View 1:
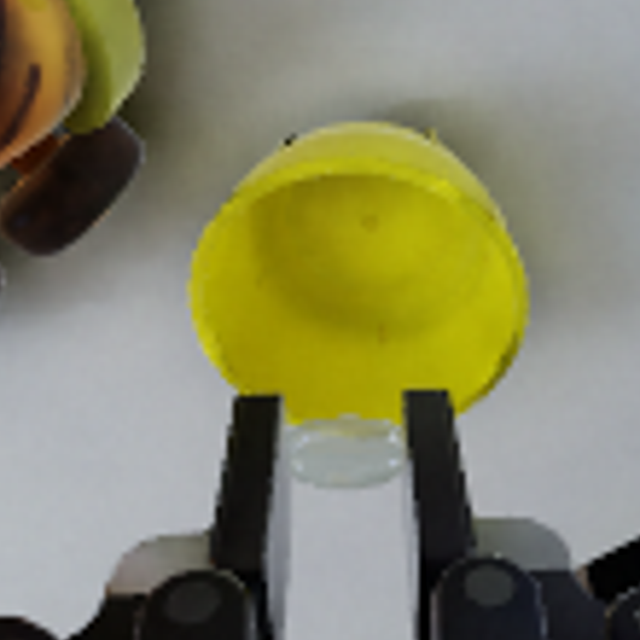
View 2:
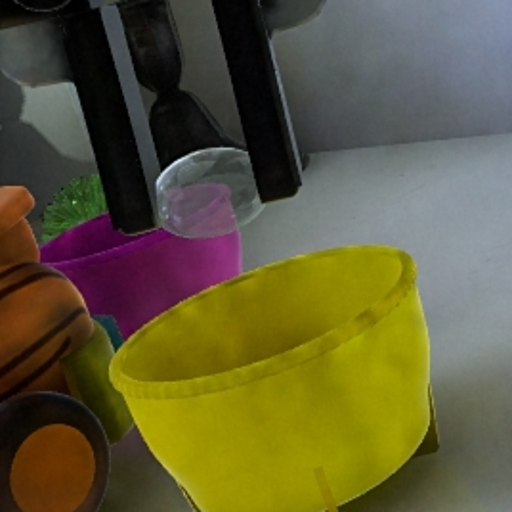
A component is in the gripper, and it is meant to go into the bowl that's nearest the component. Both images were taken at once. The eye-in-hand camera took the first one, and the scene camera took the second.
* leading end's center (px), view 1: [346, 437]
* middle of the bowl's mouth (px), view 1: [359, 314]
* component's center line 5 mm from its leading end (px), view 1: [346, 467]
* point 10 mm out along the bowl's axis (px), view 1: [354, 349]
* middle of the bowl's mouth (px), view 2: [261, 309]
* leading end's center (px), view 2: [214, 203]
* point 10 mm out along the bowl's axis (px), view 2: [243, 259]
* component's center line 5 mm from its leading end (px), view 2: [207, 181]
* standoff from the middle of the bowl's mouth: 23.0 mm
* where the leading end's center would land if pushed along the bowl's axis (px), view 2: [258, 323]
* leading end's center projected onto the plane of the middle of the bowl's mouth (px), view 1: [357, 349]
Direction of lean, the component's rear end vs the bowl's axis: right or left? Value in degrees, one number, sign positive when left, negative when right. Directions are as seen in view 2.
-1
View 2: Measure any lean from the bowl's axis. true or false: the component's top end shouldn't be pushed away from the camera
false
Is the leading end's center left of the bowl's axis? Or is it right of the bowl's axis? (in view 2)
left
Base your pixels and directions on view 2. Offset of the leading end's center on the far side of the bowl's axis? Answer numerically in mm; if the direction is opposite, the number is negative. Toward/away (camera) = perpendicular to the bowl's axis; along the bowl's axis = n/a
-7.4
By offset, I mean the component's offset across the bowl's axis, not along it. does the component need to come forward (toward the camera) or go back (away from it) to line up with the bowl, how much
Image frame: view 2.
back, 7.4 mm
